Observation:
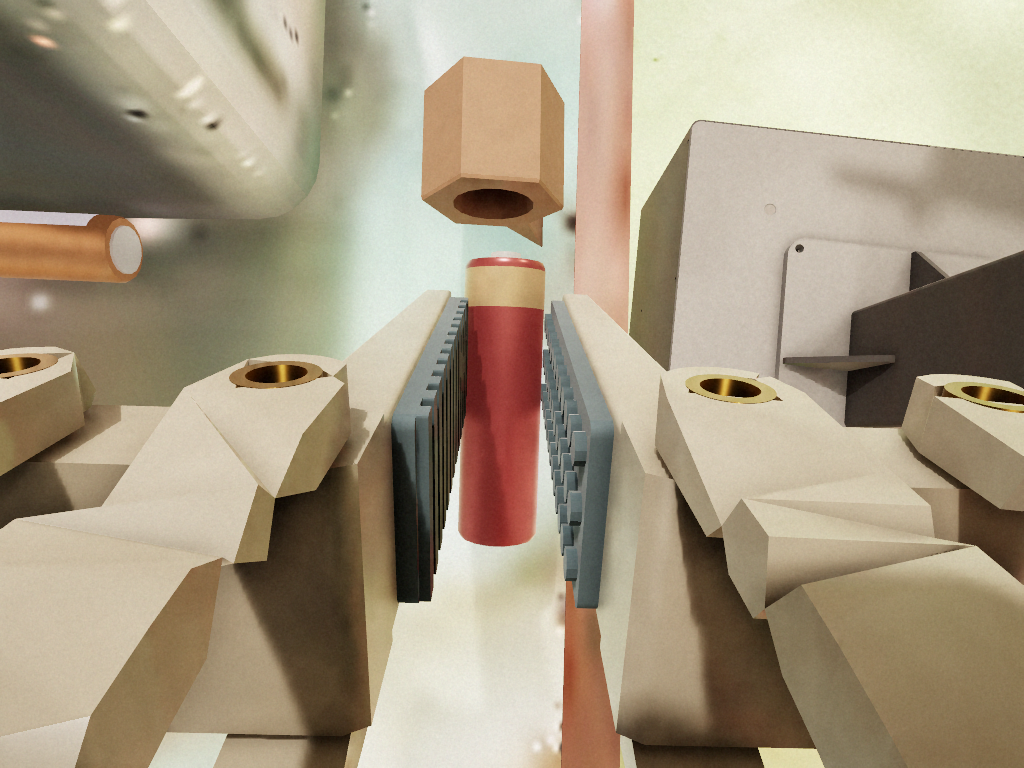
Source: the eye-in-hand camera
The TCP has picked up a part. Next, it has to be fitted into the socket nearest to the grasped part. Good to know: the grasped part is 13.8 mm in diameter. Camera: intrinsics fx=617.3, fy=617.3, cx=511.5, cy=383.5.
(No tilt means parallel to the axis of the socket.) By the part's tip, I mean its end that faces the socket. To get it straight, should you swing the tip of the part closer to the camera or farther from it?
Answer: farther
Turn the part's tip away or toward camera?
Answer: away
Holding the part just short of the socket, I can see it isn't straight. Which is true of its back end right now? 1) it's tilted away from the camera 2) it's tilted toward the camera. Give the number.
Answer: 1
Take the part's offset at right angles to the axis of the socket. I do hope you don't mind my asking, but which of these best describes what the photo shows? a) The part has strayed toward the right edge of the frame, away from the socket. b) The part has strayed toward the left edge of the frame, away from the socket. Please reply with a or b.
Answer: a
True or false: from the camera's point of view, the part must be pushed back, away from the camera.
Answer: True
